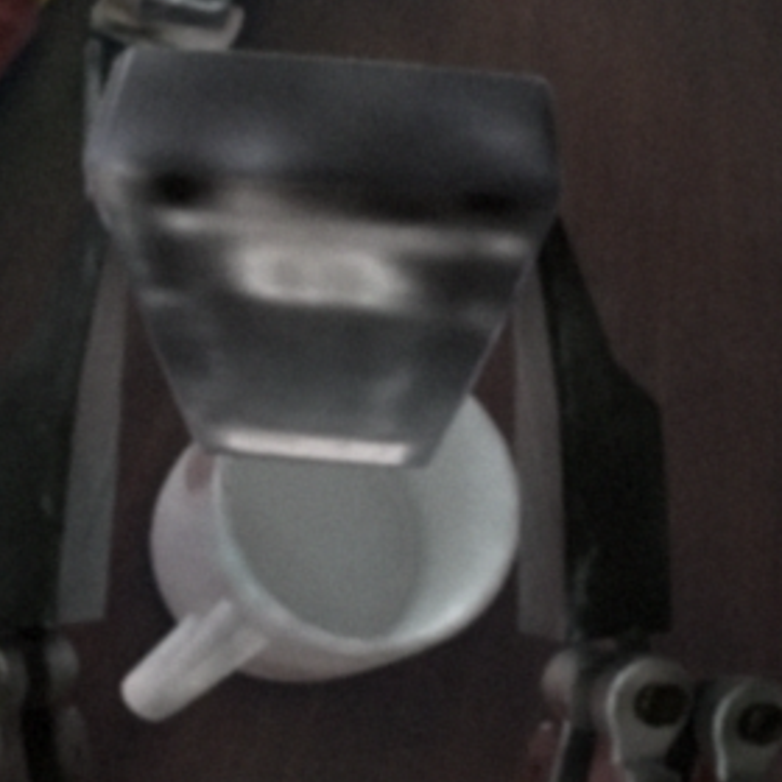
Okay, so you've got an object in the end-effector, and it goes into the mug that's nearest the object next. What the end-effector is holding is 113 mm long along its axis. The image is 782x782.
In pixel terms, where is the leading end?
(317, 430)
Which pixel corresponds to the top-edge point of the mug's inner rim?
(373, 354)
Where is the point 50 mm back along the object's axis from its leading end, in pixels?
(320, 344)
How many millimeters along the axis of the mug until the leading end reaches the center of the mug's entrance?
15 mm
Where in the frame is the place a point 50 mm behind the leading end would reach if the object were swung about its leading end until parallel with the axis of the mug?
(396, 351)
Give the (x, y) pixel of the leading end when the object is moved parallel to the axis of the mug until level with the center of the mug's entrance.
(300, 447)
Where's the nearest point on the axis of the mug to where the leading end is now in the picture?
(399, 479)
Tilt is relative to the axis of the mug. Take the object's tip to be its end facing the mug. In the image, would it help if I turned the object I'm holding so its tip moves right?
No
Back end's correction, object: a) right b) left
a
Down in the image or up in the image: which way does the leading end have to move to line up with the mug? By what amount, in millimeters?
down, 11 mm
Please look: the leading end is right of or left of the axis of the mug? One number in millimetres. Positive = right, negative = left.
-20
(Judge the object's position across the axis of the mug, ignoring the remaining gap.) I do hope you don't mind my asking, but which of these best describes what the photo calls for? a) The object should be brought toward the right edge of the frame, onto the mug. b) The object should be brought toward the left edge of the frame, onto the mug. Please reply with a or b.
a
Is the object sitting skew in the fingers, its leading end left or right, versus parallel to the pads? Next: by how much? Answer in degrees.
0°
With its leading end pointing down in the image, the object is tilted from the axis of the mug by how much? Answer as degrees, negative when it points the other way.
1
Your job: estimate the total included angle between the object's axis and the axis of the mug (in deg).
16°
